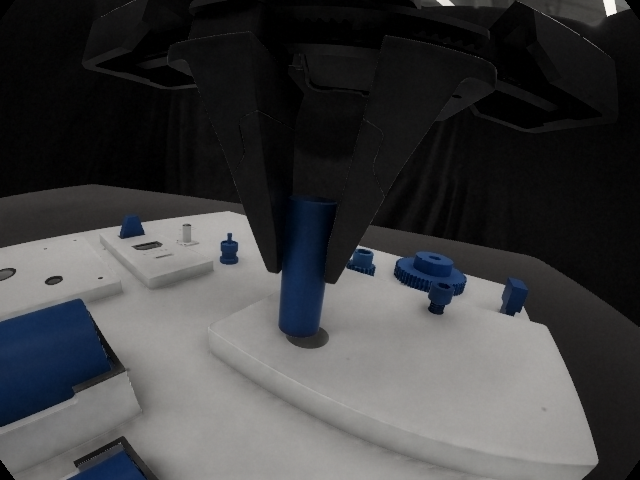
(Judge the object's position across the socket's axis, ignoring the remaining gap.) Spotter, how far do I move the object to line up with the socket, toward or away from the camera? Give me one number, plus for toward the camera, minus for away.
+2.7 mm
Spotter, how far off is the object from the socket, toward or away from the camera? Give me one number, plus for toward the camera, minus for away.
-2.7 mm
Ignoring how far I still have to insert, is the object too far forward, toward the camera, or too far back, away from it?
It's too far back.
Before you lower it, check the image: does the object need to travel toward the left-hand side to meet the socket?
No
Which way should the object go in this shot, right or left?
It should go right.
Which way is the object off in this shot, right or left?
It's off to the left.
